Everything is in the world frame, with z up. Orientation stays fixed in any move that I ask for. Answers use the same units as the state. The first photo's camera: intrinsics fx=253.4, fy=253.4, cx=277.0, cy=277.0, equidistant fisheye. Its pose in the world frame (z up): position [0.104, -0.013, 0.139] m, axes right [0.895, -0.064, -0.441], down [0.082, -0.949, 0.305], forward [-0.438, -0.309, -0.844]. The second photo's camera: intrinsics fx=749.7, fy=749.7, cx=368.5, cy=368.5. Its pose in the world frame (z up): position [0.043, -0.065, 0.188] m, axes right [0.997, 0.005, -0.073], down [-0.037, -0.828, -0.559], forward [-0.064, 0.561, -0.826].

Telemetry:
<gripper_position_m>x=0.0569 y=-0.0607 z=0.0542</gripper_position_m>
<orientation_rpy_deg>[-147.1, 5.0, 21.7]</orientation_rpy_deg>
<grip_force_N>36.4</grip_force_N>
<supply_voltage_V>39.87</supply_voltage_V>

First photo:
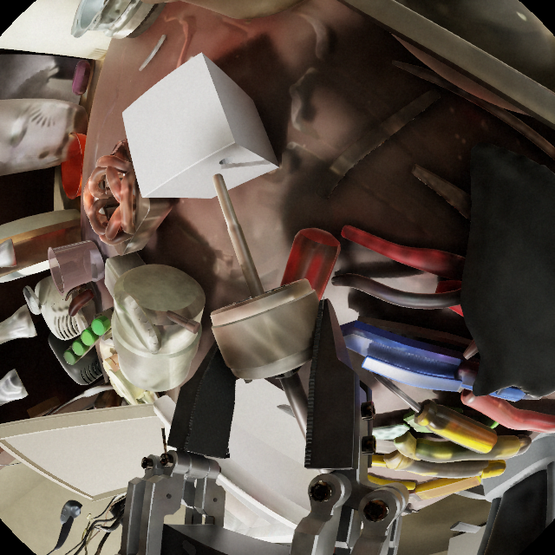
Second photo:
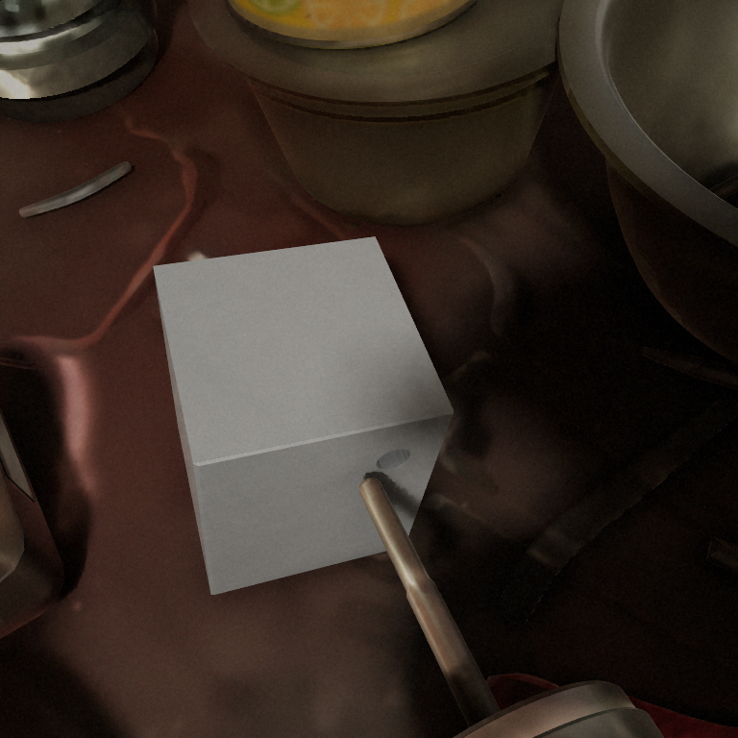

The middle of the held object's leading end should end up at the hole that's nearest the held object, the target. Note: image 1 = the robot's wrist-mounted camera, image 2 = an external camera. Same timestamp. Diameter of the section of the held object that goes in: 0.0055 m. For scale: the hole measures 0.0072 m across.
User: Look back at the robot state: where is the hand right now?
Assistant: x=0.0569 y=-0.0607 z=0.0542
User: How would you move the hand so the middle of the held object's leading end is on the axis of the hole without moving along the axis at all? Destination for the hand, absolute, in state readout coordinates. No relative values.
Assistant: x=0.0632 y=-0.0587 z=0.0527
